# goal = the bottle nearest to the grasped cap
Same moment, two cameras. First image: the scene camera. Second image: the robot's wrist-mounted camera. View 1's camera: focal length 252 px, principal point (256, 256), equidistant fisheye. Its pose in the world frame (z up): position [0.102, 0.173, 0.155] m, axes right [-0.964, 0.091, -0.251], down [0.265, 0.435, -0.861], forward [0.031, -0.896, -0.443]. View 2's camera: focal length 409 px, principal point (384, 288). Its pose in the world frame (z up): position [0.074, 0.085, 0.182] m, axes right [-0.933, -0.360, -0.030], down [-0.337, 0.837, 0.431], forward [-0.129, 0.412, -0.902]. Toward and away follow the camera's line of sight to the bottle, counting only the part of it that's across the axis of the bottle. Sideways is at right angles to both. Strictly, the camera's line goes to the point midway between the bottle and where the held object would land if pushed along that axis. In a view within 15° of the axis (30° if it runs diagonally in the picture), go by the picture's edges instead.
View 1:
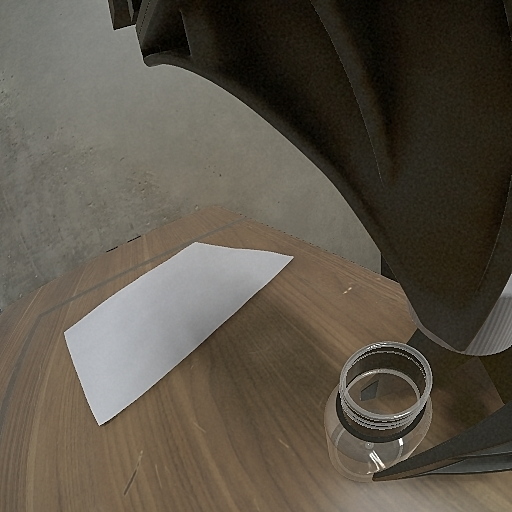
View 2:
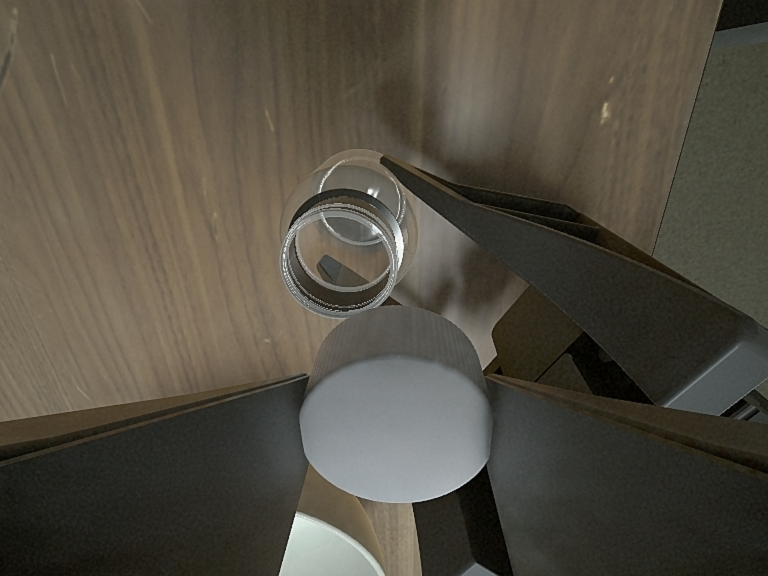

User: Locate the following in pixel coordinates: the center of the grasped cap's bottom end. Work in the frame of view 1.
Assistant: (470, 302)
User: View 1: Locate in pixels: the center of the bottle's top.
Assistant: (387, 376)
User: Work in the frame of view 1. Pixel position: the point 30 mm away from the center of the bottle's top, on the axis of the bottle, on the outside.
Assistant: (397, 311)
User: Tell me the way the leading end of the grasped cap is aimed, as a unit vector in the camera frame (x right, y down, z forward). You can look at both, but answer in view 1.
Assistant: [0.25, 0.86, 0.45]
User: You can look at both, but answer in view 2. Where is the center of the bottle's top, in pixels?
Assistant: (338, 268)
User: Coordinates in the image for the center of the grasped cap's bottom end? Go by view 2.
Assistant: (400, 378)
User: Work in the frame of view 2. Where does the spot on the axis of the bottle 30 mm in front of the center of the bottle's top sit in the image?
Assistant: (319, 324)
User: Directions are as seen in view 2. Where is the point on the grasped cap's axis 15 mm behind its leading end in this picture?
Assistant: (400, 428)
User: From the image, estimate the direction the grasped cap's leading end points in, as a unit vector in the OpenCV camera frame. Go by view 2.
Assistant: [0.03, -0.44, 0.90]
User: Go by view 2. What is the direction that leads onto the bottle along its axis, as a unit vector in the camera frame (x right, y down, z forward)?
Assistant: [0.03, -0.43, 0.90]
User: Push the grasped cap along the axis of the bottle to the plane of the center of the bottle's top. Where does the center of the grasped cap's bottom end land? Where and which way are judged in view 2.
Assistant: (399, 314)
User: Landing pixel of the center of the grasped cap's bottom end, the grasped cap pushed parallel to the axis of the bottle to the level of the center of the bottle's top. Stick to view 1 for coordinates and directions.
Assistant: (446, 366)
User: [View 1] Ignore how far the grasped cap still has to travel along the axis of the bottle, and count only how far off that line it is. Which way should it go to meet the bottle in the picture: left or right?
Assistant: Left
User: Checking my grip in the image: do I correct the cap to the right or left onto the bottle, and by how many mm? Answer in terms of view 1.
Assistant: Left, 20 mm
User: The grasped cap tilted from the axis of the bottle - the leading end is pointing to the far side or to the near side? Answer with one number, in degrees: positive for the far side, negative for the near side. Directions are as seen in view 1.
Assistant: 0
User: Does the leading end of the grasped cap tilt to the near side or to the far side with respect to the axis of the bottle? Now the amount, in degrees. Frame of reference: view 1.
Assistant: 0°
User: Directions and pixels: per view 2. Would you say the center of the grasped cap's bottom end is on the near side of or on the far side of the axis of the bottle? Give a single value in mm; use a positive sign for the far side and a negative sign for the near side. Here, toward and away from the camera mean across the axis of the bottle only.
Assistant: 12
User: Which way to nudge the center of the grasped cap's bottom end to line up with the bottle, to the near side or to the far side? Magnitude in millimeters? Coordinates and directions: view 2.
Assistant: near side, 12 mm
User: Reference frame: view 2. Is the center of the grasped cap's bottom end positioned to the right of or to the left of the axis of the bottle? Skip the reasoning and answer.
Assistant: right
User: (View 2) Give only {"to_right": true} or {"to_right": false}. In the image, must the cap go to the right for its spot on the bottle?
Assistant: {"to_right": false}
